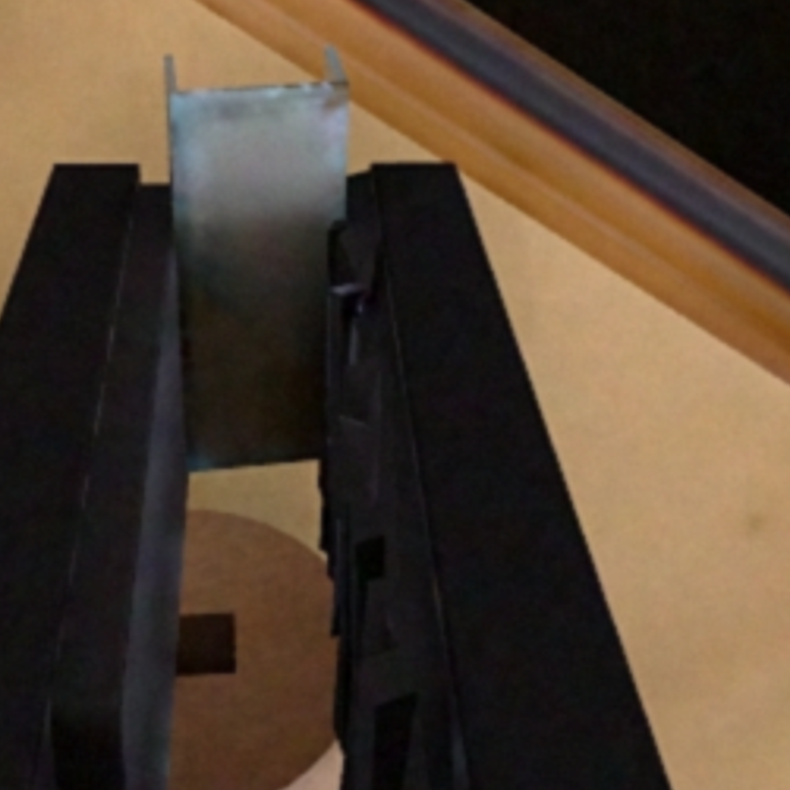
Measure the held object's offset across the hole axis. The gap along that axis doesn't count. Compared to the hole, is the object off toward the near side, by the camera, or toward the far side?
Toward the near side, 2.7 mm.

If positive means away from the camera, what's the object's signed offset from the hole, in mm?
-2.7 mm

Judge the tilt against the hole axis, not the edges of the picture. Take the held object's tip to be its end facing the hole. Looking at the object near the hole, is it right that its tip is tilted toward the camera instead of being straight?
No

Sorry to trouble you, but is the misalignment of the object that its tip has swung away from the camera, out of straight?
Yes

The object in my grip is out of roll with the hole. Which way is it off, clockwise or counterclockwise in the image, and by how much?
Counterclockwise, by 4°.

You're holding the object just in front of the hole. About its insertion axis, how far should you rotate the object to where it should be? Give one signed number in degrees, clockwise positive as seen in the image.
+4°

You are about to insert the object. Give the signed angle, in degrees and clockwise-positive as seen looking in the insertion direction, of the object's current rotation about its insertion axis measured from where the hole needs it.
-4°

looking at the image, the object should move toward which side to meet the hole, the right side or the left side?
the left side

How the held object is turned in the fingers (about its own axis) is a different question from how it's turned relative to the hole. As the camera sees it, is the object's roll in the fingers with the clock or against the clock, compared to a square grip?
against the clock
